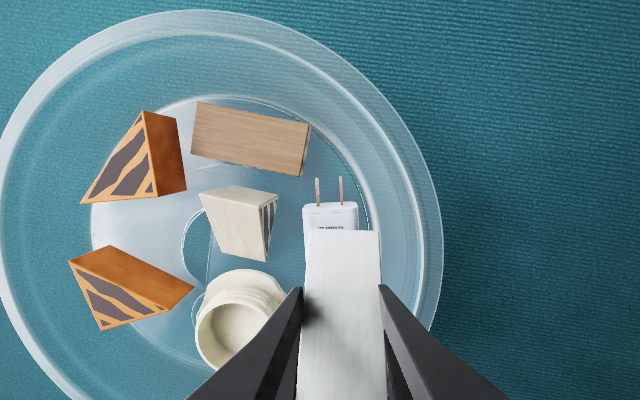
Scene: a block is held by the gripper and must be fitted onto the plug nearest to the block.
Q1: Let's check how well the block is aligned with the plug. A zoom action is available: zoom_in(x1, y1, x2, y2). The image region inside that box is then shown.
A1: zoom_in(220, 160, 440, 380)
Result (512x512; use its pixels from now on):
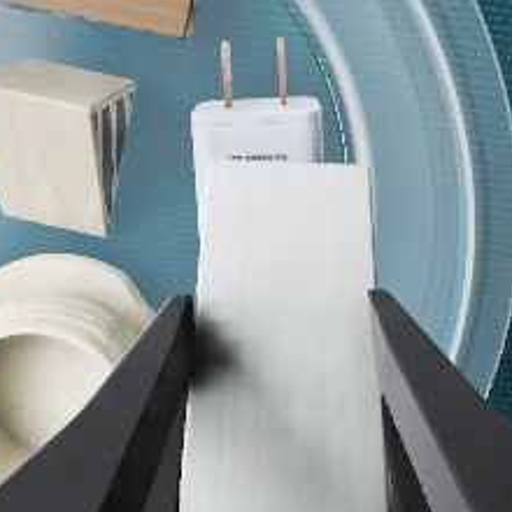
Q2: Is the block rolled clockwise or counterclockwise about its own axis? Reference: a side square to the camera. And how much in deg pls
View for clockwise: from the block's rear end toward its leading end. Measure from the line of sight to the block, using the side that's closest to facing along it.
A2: clockwise, 5 deg
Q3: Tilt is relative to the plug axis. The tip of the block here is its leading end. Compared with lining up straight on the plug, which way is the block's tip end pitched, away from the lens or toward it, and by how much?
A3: Toward the lens, 4°
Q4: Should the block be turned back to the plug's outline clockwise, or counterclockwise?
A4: counterclockwise
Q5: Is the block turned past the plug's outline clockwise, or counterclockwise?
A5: clockwise
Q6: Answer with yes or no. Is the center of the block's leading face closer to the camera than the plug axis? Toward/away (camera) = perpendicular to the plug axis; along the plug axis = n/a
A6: no
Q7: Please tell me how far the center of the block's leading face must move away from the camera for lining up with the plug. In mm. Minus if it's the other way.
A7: -2.0
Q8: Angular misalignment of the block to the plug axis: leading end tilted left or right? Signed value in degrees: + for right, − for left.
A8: 0
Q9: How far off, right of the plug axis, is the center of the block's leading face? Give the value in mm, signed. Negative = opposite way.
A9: 4.6
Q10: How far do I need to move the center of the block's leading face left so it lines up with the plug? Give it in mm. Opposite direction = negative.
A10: 4.6
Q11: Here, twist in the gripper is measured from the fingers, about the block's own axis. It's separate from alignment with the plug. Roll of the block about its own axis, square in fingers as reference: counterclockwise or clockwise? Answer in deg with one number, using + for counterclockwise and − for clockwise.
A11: -5
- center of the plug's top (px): x=260, y=208
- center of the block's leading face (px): x=283, y=271
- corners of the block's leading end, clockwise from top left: x=208, y=157, x=369, y=164, x=352, y=378, x=203, y=369
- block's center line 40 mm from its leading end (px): x=290, y=431
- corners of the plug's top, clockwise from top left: x=194, y=115, x=315, y=108, x=323, y=298, x=208, y=302
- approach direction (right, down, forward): [0.06, -0.15, 0.99]
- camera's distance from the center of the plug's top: 14.9 cm
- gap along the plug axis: 28.8 mm
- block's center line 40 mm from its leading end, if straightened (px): x=288, y=411
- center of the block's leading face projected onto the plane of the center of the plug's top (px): x=280, y=217
